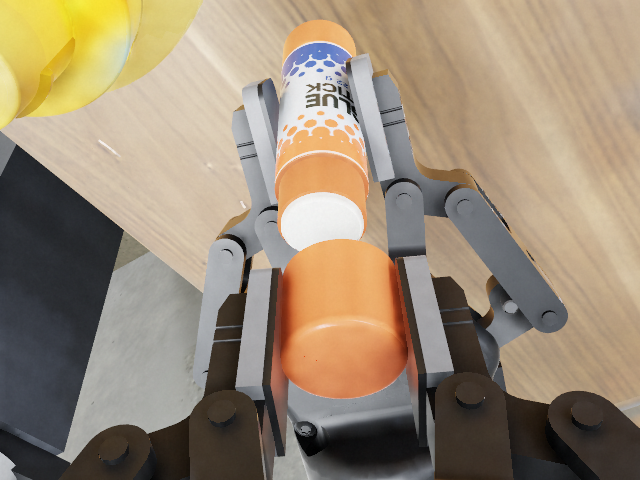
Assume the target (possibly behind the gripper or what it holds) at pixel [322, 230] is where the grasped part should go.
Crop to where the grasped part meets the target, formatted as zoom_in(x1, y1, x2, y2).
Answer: zoom_in(170, 110, 520, 460)
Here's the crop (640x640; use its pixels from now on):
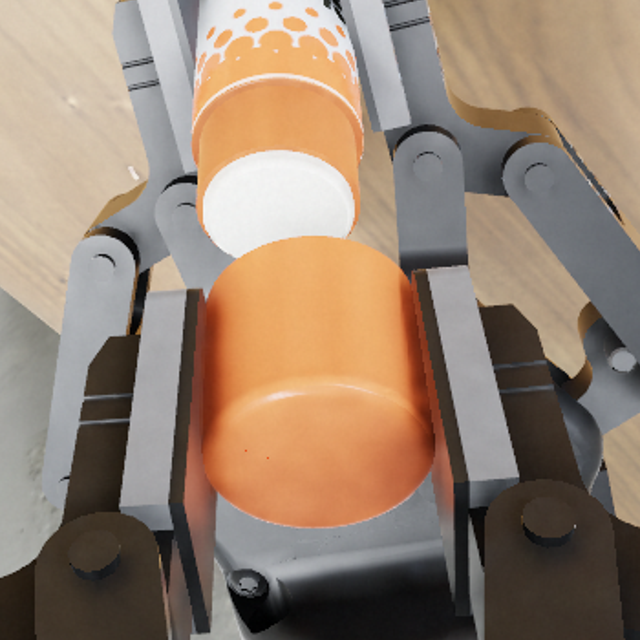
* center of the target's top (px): (279, 219)
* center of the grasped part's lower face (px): (310, 313)
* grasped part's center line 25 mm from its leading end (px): (319, 467)
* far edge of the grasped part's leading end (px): (312, 383)
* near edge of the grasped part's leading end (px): (308, 234)
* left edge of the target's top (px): (203, 223)
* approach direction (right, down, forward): [-0.02, -0.70, 0.71]
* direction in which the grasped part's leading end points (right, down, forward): [-0.02, -0.66, 0.75]
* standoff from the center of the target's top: 26 mm
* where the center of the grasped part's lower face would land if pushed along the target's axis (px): (303, 179)
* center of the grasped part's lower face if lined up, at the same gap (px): (283, 353)
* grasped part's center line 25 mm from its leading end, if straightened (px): (319, 474)
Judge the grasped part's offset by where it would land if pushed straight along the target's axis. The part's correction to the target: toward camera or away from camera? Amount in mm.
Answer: Away from camera, 8 mm.
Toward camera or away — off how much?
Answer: 8 mm toward the camera.
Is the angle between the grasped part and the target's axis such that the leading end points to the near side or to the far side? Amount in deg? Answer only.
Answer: far side, 3°
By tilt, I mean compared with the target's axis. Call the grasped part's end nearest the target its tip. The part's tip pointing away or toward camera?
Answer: away
